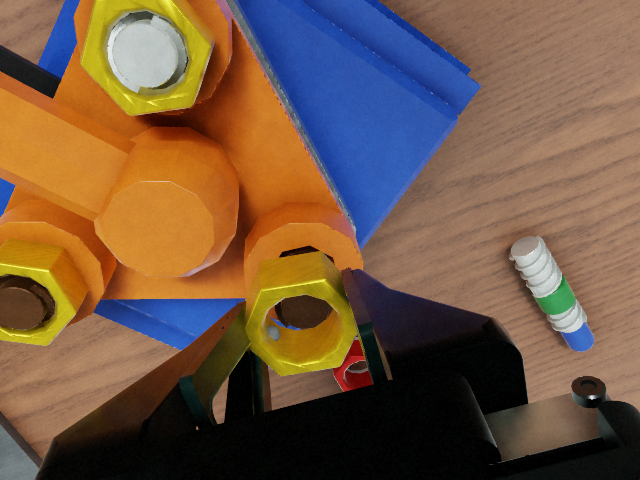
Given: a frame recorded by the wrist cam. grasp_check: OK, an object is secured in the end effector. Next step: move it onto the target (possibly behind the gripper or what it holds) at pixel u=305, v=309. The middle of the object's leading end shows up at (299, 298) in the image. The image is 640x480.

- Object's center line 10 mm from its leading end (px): (301, 318)
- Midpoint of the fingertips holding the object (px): (302, 306)
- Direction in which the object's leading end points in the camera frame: [-0.07, -0.45, 0.89]
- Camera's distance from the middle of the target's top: 18.5 cm
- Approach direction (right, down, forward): [-0.08, -0.46, 0.88]
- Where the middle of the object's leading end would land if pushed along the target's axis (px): (297, 274)
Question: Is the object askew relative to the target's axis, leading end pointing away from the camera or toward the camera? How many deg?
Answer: Away, 1°
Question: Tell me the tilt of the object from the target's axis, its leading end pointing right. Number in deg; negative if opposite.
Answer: 1
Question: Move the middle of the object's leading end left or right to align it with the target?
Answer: Right
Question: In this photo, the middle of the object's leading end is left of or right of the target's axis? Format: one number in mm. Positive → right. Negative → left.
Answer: -1.5
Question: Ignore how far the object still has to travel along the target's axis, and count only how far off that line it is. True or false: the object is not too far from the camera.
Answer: True
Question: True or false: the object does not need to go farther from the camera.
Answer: False
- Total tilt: 1°
